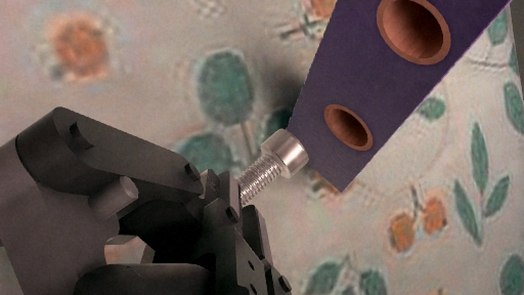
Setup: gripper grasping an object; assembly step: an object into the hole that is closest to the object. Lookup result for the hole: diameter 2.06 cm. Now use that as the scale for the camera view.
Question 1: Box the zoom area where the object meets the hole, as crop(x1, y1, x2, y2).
crop(220, 0, 490, 270)
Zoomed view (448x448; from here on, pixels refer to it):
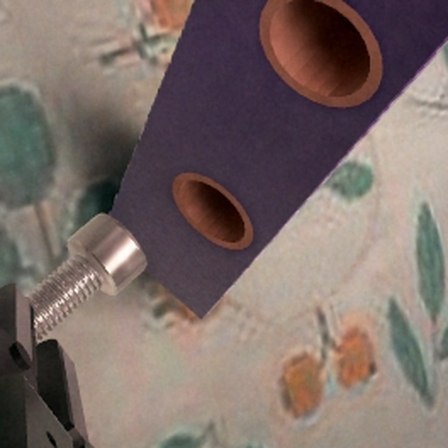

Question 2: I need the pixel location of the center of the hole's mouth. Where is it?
(211, 211)

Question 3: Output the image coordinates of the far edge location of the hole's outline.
(197, 225)

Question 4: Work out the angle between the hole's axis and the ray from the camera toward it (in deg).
60 degrees

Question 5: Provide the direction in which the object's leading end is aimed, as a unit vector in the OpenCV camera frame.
[0.74, -0.62, 0.27]

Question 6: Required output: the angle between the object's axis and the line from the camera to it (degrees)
72 degrees

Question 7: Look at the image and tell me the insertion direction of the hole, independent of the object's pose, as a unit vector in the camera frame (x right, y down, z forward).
[0.67, -0.65, 0.37]

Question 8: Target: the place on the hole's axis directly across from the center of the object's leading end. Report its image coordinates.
(139, 287)

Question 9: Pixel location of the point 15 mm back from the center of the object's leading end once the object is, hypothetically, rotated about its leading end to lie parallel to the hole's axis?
(79, 283)

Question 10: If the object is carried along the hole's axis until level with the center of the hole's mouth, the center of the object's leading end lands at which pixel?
(199, 163)

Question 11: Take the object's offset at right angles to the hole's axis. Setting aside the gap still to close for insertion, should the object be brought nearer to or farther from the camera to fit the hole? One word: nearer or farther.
farther

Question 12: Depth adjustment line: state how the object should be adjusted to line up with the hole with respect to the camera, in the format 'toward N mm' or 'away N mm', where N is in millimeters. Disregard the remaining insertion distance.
away 13 mm

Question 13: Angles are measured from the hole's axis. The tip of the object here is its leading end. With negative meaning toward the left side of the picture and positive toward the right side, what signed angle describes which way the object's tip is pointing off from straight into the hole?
+4°

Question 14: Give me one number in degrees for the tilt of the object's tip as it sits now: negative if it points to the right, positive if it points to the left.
-4°

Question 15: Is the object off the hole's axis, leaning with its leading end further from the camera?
No

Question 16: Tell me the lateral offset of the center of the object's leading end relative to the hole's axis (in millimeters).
17 mm
